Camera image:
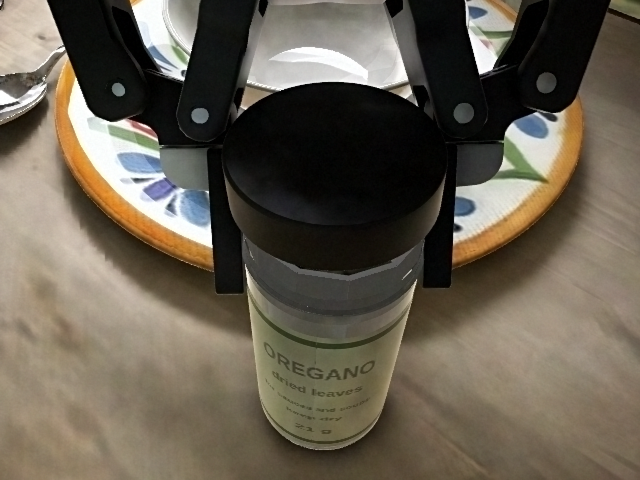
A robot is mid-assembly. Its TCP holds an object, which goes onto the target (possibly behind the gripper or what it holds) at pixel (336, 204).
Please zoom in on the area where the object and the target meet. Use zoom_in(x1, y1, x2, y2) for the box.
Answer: zoom_in(220, 30, 530, 340)
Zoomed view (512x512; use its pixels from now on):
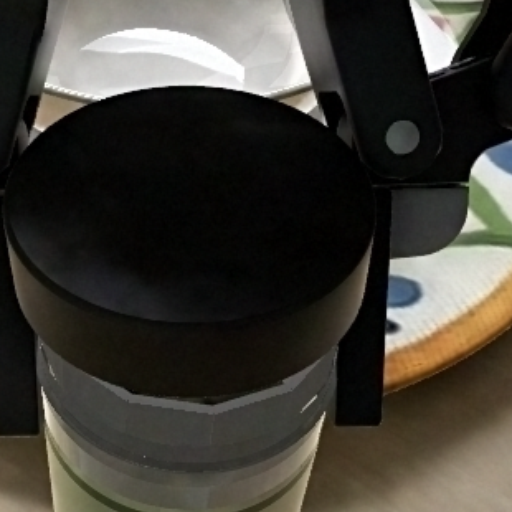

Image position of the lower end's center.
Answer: [188, 263]

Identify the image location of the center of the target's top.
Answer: [191, 287]

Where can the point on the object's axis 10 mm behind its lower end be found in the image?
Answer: [190, 211]

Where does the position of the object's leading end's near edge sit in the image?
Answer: [176, 400]

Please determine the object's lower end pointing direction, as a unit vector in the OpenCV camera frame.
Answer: [0.00, 0.66, 0.75]

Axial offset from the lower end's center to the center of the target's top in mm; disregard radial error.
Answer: 2.5 mm

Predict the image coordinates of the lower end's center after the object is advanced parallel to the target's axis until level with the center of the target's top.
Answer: [187, 275]

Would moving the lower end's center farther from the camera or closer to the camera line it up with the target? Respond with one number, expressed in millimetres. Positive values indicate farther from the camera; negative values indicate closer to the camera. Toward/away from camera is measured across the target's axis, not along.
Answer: -2.4

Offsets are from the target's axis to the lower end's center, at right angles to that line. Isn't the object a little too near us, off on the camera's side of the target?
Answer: No

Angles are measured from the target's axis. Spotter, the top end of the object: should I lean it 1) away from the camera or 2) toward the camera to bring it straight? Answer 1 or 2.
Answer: 2

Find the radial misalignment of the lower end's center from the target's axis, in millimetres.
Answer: 2.5
